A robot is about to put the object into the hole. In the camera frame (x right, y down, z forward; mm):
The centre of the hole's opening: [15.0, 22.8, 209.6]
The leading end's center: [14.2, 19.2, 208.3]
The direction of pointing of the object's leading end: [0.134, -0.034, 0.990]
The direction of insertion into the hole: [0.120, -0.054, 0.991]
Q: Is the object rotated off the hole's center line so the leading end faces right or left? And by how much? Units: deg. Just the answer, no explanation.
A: 1° right
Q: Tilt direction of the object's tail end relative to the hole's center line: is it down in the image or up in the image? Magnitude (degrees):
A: 1° up
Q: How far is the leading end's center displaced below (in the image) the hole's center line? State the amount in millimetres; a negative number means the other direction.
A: -3.7
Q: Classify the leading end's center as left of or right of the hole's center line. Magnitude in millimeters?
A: 0.6 mm left
